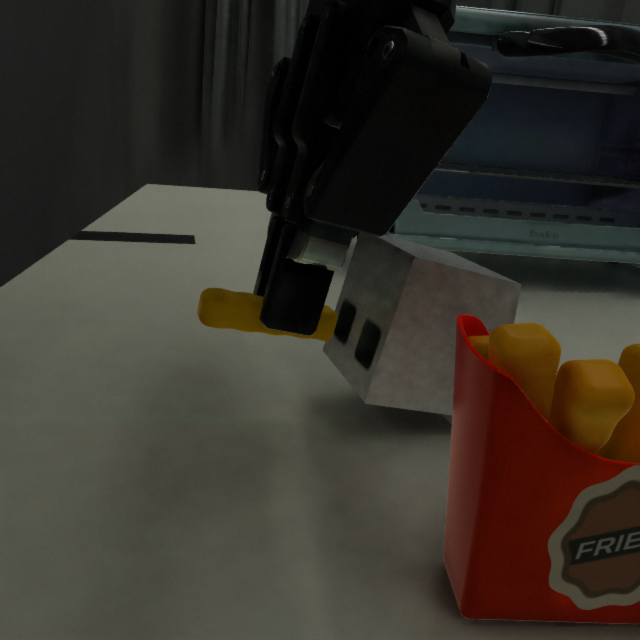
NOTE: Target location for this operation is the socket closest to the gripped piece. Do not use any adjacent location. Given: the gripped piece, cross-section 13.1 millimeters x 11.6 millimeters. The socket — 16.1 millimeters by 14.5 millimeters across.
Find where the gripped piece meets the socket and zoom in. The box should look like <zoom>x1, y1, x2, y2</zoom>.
<zoom>200, 240, 380, 420</zoom>
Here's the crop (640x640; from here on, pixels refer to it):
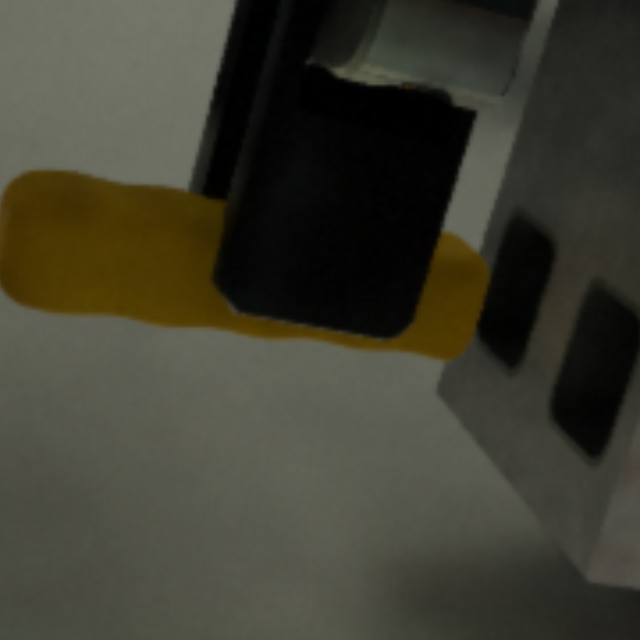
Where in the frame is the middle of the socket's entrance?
(514, 290)
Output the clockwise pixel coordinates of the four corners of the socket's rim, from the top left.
(513, 206), (558, 246), (515, 378), (473, 331)
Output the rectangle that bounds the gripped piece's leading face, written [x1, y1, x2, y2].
[443, 235, 501, 364]
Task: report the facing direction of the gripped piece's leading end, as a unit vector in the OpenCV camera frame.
[0.91, 0.13, 0.39]
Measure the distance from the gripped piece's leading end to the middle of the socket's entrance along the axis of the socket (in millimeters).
8.2
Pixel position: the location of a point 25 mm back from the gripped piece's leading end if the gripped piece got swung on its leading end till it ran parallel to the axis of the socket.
(258, 258)
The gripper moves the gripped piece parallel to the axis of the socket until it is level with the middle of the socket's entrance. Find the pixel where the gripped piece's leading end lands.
(537, 312)
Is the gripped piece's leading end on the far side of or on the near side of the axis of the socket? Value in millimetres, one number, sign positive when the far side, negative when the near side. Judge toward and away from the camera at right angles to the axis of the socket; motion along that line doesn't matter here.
-7.2
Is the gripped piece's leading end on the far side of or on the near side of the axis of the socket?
near side
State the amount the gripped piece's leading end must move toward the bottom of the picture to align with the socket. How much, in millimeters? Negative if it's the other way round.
-1.9
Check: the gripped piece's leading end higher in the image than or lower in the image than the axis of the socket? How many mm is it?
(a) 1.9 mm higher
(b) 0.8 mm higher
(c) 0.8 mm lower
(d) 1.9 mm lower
d
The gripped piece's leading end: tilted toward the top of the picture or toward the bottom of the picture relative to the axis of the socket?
up
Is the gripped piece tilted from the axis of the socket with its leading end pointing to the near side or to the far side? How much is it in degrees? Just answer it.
0.3° to the far side
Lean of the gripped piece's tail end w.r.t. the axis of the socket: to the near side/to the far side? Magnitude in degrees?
0.3° to the near side
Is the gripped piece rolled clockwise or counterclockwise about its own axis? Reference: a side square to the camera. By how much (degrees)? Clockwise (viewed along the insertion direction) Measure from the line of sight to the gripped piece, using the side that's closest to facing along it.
17.7° clockwise
